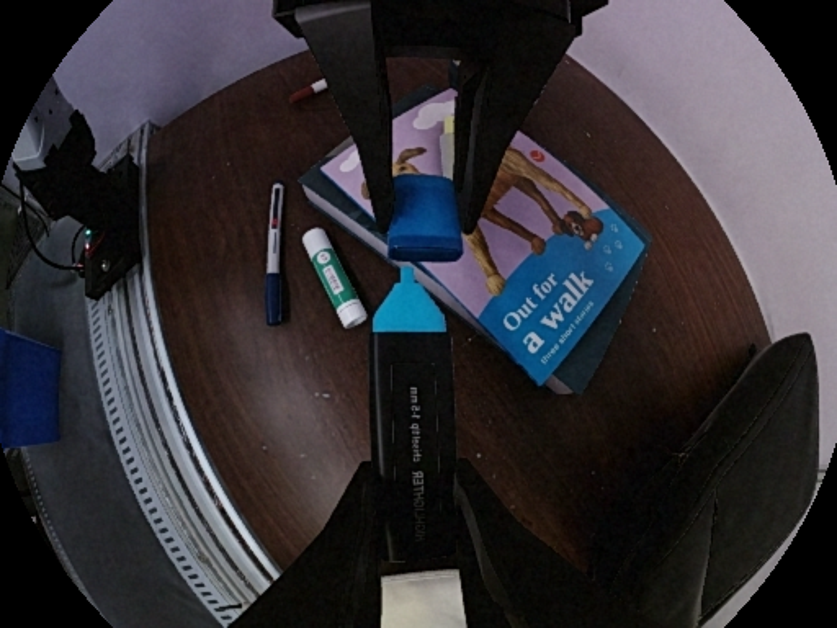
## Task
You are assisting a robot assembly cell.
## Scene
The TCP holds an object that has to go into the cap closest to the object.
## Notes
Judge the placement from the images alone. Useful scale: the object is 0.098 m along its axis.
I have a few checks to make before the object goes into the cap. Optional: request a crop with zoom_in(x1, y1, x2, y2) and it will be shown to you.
zoom_in(310, 210, 480, 380)
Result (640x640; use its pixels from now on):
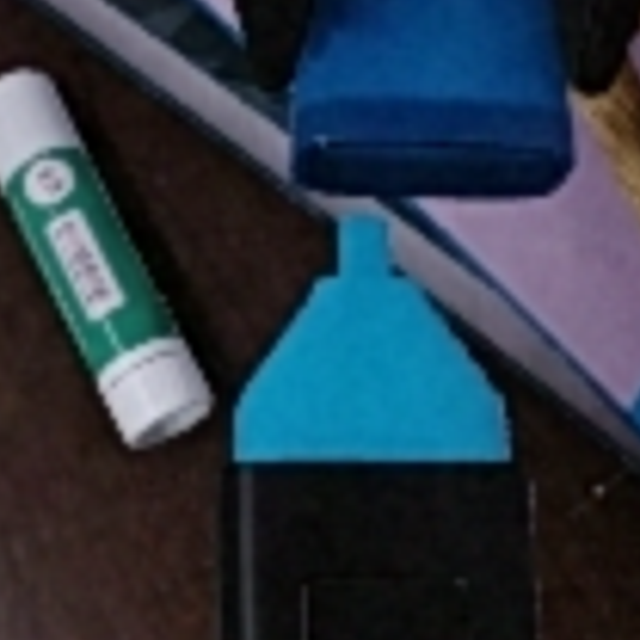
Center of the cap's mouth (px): (433, 171)
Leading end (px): (363, 213)
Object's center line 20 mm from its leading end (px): (369, 418)
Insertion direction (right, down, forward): [-0.03, -0.98, 0.21]
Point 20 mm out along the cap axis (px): (442, 376)
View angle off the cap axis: 67°
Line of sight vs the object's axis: 63°
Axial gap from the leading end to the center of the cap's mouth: 4 mm
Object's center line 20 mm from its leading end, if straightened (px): (369, 423)
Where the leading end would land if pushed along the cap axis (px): (362, 174)
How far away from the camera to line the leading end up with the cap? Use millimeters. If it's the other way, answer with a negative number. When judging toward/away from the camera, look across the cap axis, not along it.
0
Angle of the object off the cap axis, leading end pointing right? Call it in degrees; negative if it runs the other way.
0
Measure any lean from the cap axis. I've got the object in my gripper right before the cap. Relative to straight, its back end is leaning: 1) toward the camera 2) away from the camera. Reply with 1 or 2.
1
